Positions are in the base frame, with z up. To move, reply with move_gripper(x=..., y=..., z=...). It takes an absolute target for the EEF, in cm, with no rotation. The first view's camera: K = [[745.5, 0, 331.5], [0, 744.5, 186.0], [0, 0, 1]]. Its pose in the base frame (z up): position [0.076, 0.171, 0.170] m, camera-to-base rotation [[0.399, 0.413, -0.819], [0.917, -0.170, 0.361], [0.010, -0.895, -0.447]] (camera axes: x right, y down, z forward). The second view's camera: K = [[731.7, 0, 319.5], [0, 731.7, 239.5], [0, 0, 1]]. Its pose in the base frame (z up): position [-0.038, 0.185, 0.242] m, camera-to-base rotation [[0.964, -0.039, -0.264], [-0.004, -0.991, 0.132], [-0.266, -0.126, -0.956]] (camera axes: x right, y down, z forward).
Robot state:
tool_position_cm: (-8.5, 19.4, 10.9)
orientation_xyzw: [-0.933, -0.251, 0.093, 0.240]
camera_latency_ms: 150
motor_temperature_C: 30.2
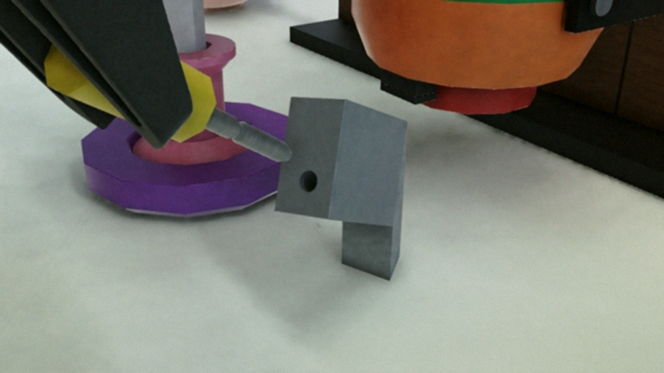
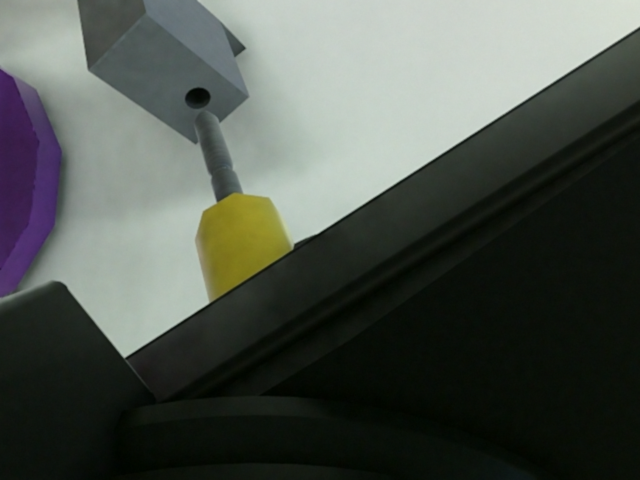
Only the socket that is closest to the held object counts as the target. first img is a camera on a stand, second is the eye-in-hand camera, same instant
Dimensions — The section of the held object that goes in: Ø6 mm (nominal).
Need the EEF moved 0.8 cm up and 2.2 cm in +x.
move_gripper(x=-6.3, y=19.4, z=11.7)

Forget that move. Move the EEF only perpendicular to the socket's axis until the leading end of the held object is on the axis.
move_gripper(x=-8.6, y=19.0, z=10.3)
